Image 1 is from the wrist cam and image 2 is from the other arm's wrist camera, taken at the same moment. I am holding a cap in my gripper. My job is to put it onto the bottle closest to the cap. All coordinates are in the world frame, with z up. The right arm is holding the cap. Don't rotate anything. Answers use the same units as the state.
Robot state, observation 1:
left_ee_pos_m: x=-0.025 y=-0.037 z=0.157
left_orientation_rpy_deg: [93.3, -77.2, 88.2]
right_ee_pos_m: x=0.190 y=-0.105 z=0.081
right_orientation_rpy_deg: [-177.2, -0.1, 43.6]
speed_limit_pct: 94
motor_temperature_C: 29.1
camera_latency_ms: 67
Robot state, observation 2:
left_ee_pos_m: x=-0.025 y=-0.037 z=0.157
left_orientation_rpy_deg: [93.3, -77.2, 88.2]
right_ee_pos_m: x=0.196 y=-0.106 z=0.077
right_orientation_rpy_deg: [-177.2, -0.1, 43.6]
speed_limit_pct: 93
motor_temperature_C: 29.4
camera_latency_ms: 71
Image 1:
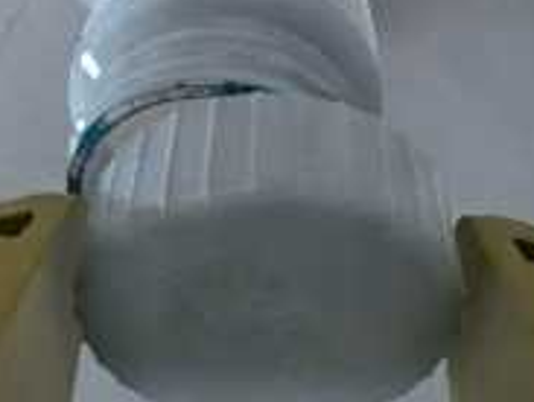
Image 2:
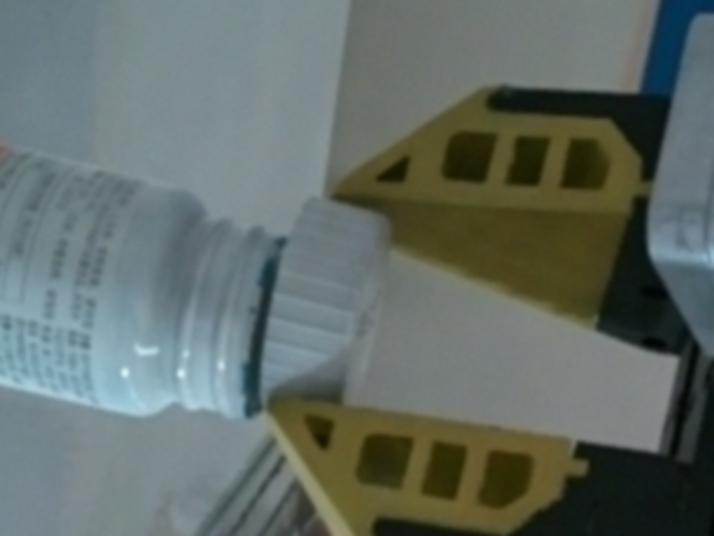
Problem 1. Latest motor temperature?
29.4 C

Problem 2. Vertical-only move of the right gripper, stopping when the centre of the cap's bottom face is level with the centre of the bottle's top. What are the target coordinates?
x=0.196 y=-0.106 z=0.076

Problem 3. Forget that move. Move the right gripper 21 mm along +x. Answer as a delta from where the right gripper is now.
x=0.021 y=0.000 z=0.000

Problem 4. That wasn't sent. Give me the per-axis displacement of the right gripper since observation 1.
x=0.006 y=-0.001 z=-0.004
